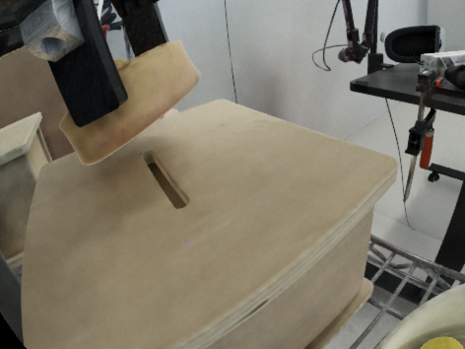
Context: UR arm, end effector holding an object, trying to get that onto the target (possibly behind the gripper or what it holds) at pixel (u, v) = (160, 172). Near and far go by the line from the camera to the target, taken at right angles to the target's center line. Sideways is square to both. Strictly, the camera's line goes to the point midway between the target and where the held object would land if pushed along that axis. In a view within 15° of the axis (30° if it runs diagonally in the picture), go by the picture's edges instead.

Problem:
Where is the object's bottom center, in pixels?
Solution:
(141, 118)

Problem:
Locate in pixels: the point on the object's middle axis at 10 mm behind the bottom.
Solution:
(130, 101)

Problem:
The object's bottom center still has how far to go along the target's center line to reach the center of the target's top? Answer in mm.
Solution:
20.5 mm

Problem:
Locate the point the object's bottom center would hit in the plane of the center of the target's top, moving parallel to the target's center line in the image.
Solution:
(153, 156)

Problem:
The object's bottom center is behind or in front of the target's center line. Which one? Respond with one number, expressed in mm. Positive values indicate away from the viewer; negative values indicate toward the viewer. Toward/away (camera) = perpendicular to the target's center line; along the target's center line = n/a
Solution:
+18.1

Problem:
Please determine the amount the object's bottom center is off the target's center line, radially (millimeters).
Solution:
18.1 mm
